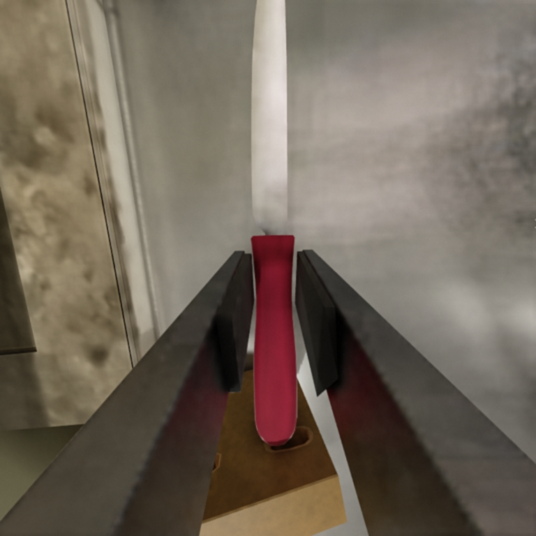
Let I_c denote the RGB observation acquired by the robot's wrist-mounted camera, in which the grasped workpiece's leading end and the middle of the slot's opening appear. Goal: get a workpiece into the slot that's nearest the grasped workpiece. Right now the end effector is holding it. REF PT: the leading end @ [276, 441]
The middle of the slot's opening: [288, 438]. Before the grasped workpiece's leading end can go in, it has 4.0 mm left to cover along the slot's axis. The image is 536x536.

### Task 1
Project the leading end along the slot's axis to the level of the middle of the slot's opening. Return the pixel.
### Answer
[278, 448]
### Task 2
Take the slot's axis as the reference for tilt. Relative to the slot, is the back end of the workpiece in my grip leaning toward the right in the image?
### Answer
Yes
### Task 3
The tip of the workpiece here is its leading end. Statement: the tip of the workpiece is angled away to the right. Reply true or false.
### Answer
false
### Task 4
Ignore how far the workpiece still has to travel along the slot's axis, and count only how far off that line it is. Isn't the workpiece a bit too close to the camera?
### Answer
Yes
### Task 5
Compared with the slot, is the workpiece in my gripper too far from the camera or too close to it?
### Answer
It's too close to the camera.
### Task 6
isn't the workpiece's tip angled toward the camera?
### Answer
no
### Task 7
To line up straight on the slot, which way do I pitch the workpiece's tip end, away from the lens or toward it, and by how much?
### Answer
Toward the lens, 6°
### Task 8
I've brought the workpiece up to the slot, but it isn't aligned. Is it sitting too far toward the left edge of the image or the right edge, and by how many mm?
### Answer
The left edge, 6 mm
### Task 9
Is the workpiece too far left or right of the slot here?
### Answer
left
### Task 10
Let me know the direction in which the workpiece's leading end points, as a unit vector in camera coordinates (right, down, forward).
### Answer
[0.02, 0.99, 0.15]
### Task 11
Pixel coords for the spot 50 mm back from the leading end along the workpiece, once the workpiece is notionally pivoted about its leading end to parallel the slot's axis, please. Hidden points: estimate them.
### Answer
[255, 345]
